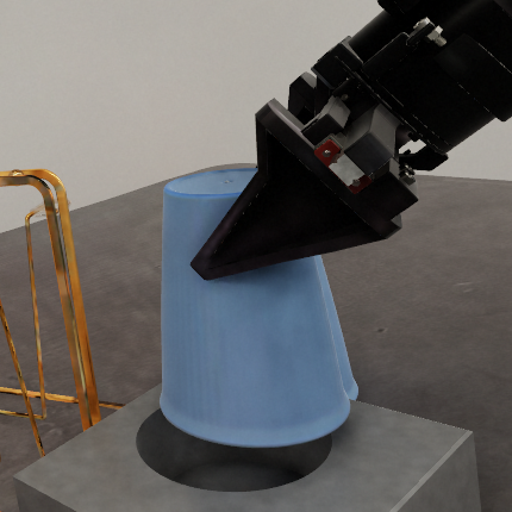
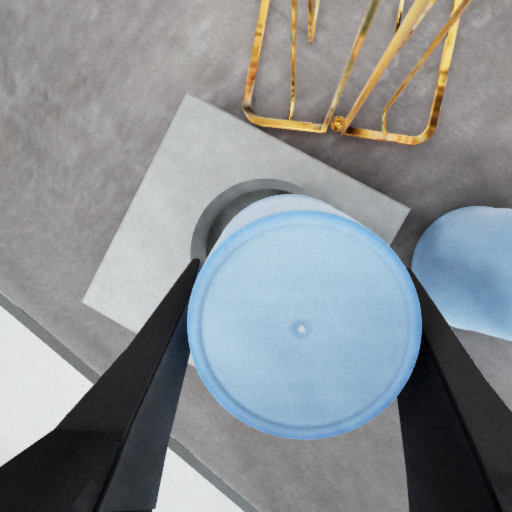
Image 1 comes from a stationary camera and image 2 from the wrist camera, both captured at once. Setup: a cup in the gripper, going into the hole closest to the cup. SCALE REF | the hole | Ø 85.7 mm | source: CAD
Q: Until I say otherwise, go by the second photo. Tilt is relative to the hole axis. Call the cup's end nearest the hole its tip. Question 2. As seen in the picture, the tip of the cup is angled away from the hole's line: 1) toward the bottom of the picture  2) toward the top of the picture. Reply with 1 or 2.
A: 2

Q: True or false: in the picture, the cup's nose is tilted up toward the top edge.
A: True

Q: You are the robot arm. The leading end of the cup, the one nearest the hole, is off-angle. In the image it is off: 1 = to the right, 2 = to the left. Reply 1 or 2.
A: 2

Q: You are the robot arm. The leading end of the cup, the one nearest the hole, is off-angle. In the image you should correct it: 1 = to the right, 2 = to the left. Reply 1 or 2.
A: 1

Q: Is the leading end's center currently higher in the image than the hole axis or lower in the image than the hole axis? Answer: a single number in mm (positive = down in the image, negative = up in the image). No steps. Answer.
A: 10

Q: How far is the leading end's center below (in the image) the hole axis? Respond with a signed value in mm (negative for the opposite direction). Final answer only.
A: 10
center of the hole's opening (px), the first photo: [229, 435]
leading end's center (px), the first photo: [251, 401]
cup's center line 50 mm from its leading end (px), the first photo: [240, 301]
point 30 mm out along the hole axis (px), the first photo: [220, 376]
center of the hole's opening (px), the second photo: [264, 254]
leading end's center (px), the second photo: [288, 272]
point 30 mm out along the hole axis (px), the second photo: [260, 256]
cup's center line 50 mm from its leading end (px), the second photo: [292, 288]
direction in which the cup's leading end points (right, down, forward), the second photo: [0.06, -0.08, 1.00]
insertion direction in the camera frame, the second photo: [0.09, -0.04, 1.00]
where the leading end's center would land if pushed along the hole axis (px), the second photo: [288, 271]
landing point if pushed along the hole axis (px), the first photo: [253, 421]

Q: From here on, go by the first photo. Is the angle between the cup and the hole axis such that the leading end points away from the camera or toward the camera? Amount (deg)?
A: toward, 1.2 degrees

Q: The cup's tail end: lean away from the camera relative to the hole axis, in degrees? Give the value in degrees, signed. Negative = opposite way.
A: 1.2
